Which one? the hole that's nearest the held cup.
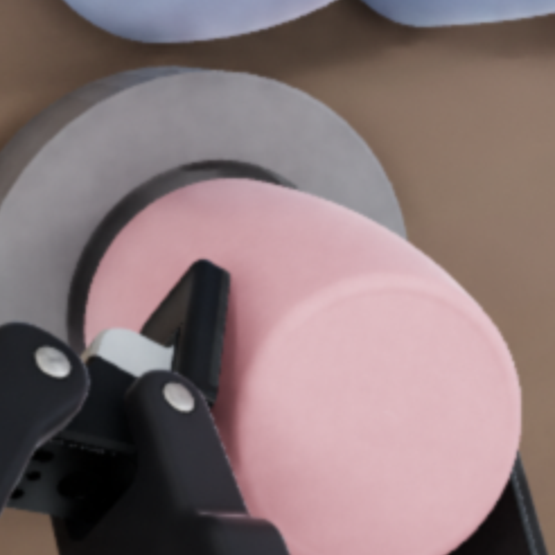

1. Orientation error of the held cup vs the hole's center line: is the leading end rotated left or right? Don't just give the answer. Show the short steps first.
Leading end at (231, 323)
50 mm back along its center line: (286, 361)
If it were straight, that would be at (318, 383)
The difference has a component of 30.6 px left
At about 4.07 px/mm, that's 30.6 / 4.07 = 7.5 mm
Its tail end leans asin(7.5 / 50) = 9° that way, so its leading end points right
=> Right
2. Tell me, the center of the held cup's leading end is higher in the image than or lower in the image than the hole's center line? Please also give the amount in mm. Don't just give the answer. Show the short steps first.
Leading end at (231, 323), hole at (213, 307)
Gap along the axis ≈ 14.0 mm
Pushed straight in, it lands at (211, 309)
Its miss has a component of 1.9 px toward the bottom of the picture
Scale that way ≈ 3.41 px/mm
Offset = 1.9 / 3.41 = 0.6 mm
=> Lower, 0.6 mm
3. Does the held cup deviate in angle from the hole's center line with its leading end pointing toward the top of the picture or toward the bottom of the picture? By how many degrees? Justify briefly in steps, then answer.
Leading end at (231, 323)
50 mm back along its center line: (286, 361)
If it were straight, that would be at (318, 383)
The difference has a component of 24.9 px toward the top of the picture
At about 4.27 px/mm, that's 24.9 / 4.27 = 5.8 mm
Its tail end leans asin(5.8 / 50) = 7° that way, so its leading end points toward the bottom of the picture
=> Down, 7 degrees
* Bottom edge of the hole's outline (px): (215, 445)
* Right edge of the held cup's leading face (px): (365, 308)
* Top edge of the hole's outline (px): (211, 160)
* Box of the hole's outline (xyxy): [67, 160, 342, 448]
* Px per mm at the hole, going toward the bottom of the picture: 3.4
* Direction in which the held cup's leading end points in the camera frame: [-0.29, -0.09, 0.95]
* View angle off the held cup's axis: 17 degrees
